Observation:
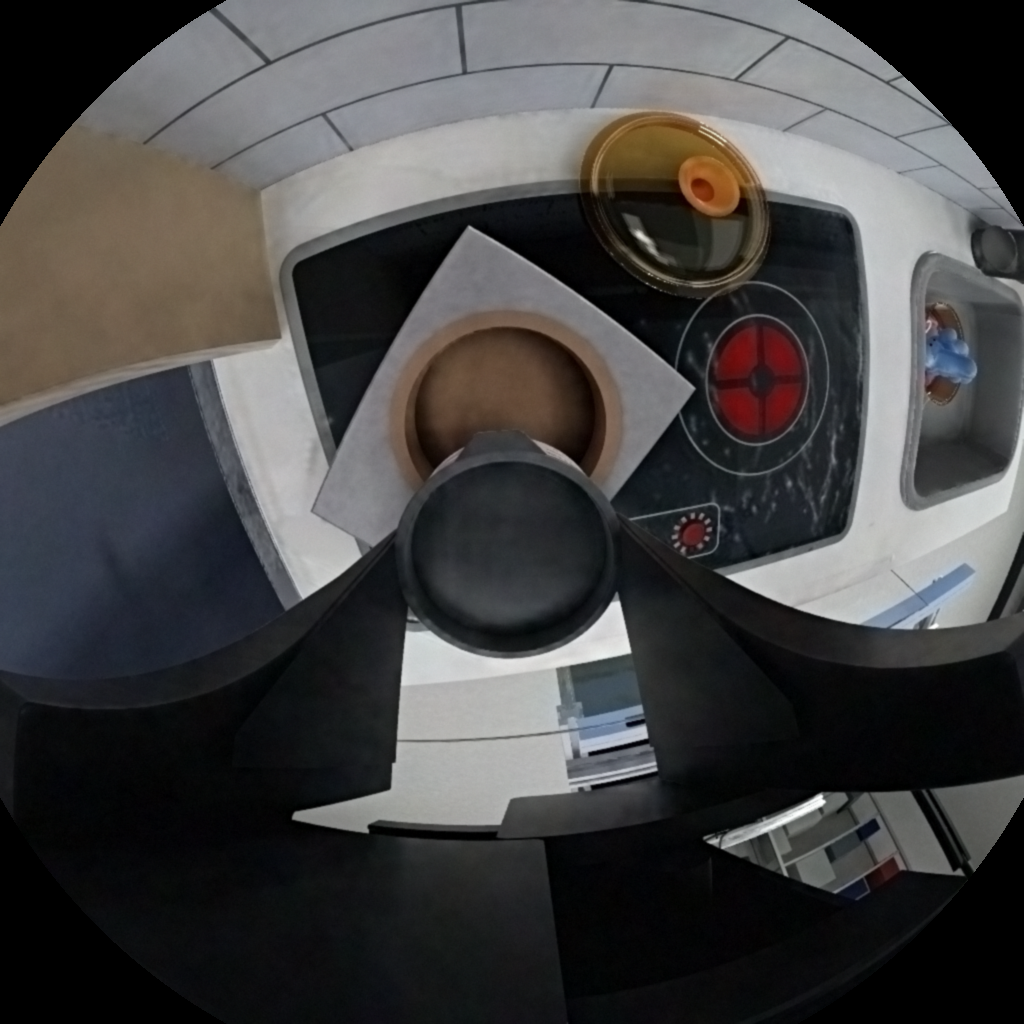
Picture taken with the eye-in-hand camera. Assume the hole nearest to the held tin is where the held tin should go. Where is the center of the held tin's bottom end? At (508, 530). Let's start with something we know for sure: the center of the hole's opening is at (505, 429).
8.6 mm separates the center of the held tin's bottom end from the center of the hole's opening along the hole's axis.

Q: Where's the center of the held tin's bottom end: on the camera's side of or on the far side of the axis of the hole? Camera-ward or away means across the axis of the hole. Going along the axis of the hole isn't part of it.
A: far side
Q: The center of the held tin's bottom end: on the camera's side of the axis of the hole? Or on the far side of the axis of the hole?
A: far side
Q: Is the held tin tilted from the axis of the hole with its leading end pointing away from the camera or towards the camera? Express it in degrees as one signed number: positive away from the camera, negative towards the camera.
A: 7
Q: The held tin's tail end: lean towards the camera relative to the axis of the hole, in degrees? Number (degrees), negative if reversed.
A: 7
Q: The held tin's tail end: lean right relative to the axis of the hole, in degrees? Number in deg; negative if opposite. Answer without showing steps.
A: 0
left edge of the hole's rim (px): (405, 435)
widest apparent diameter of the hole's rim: 201 px
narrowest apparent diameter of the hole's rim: 194 px
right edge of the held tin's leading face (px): (601, 526)
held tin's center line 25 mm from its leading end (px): (509, 562)
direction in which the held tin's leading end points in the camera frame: [-0.02, -0.32, 0.95]
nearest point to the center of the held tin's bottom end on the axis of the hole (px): (506, 435)
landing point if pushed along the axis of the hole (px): (507, 519)
